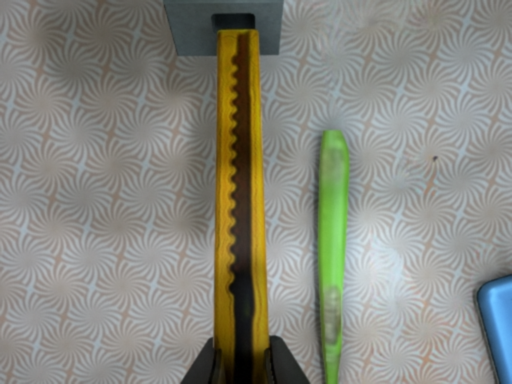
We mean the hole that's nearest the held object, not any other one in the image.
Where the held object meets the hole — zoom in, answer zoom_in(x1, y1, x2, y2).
zoom_in(120, 0, 300, 180)
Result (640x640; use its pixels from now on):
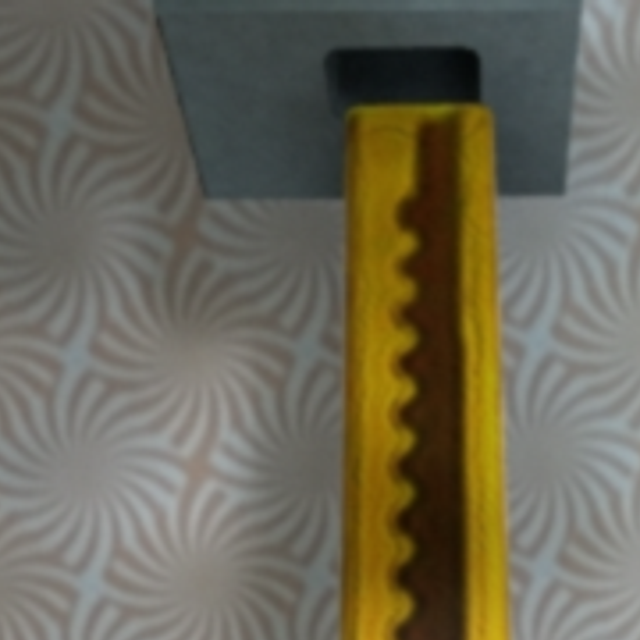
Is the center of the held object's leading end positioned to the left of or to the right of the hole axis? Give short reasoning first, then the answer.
Leading end at [420, 128], hole at [403, 86]
Gap along the axis ≈ 3.0 mm
Pushed straight in, it lands at [420, 105]
Its miss has a component of 16.7 px right
Scale that way ≈ 10.43 px/mm
Offset = 16.7 / 10.43 = 1.6 mm
Final answer: right
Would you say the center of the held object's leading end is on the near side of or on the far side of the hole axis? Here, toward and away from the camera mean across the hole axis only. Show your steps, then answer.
Leading end at [420, 128], hole at [403, 86]
Gap along the axis ≈ 3.0 mm
Pushed straight in, it lands at [420, 105]
Its miss has a component of 17.7 px to the far side
Scale that way ≈ 8.69 px/mm
Offset = 17.7 / 8.69 = 2.0 mm
Final answer: far side
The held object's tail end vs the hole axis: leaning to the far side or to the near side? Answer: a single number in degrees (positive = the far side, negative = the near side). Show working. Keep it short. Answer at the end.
Leading end at [420, 128]
30 mm back along its center line: [422, 403]
If it were straight, that would be at [419, 386]
The difference has a component of 17.4 px to the far side
At about 6.97 px/mm, that's 17.4 / 6.97 = 2.5 mm
Its tail end leans asin(2.5 / 30) = 5° that way, so its leading end points to the near side
Final answer: 5
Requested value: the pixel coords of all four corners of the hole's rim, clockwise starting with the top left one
[321, 48], [480, 46], [480, 122], [331, 124]
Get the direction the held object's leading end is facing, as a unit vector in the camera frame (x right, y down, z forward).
[-0.02, -0.95, 0.31]
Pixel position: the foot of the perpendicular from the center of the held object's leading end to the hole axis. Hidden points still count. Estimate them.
[403, 110]
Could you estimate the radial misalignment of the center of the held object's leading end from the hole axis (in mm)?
2.6 mm
